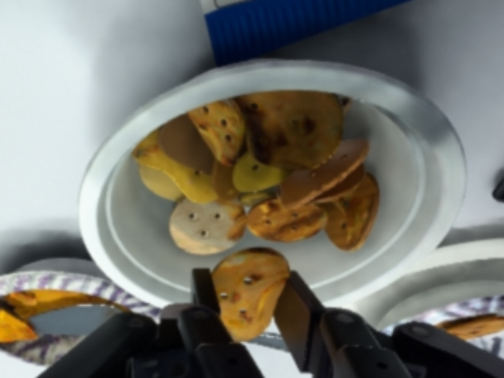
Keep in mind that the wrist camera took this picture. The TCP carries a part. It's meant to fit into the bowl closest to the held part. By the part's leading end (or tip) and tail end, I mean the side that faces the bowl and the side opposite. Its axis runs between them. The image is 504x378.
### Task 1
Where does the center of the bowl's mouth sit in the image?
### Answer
(258, 236)
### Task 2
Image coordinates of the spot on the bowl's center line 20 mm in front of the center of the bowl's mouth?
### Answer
(263, 274)
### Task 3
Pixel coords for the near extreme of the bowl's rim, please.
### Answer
(246, 93)
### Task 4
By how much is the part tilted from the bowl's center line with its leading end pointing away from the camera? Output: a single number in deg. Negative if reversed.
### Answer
8
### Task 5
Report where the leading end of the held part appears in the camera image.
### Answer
(240, 294)
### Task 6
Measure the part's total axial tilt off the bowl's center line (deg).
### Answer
9°
